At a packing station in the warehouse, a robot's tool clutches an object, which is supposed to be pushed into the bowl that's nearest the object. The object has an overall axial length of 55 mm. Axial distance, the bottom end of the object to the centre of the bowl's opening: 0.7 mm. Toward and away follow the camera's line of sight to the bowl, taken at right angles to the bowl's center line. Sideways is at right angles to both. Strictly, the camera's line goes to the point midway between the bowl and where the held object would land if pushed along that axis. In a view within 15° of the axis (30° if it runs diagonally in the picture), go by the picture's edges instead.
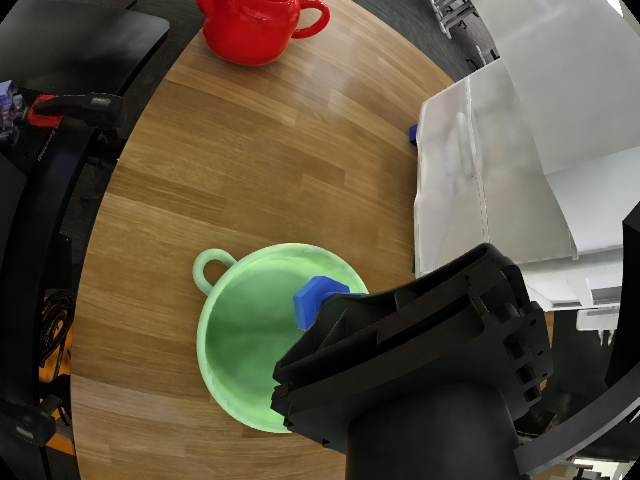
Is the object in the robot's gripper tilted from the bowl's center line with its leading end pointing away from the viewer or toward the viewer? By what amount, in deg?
Toward, 1 deg
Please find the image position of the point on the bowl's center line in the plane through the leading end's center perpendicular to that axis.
[301, 344]
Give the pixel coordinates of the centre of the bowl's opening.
[300, 344]
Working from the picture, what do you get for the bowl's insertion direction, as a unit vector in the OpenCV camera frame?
[-0.51, 0.15, 0.85]
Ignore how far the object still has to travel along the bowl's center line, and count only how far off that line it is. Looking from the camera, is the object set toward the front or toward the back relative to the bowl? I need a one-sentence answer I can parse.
It is set toward the back.
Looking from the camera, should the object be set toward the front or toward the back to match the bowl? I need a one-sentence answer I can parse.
It should be set toward the front.
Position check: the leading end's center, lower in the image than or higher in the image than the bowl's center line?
Higher
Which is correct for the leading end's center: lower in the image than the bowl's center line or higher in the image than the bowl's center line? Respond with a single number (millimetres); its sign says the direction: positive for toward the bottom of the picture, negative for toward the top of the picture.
-32.0
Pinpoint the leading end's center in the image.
[319, 306]
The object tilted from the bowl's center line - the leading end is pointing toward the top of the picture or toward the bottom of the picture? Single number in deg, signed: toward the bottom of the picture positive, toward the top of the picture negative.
0
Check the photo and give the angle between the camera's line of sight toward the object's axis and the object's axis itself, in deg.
31 deg
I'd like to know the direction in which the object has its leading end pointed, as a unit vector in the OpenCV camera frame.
[-0.52, 0.15, 0.84]
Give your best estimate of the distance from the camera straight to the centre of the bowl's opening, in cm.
20.7 cm
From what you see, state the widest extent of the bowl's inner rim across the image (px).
181 px
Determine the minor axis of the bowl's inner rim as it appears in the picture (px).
166 px
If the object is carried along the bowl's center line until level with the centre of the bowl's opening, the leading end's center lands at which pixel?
[318, 306]
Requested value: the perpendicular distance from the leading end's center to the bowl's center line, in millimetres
32.7 mm
